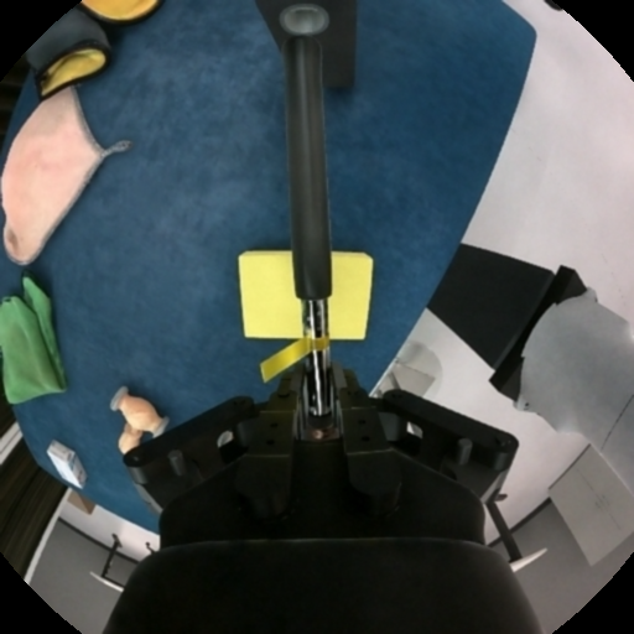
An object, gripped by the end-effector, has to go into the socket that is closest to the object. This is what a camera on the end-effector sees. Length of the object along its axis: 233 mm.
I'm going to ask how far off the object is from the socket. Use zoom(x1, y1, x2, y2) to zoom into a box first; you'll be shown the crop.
zoom(150, 0, 370, 220)
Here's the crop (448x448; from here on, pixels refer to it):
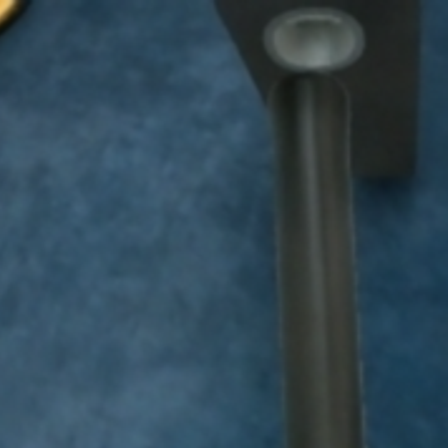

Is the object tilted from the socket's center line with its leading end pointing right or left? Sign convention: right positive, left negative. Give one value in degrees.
0

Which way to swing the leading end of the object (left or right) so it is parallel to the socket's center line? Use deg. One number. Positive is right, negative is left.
0

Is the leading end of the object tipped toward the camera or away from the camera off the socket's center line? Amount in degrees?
Away, 3 deg

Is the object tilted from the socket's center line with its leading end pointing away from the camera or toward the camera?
Away
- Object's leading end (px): (308,94)
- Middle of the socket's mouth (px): (314,42)
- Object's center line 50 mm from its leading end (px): (316,259)
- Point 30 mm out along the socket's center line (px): (317,124)
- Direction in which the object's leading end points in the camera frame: [-0.05, -0.95, -0.31]
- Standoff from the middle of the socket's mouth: 19.4 mm
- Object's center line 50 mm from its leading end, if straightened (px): (315,263)
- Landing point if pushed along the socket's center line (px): (306,43)
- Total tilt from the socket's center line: 3 deg
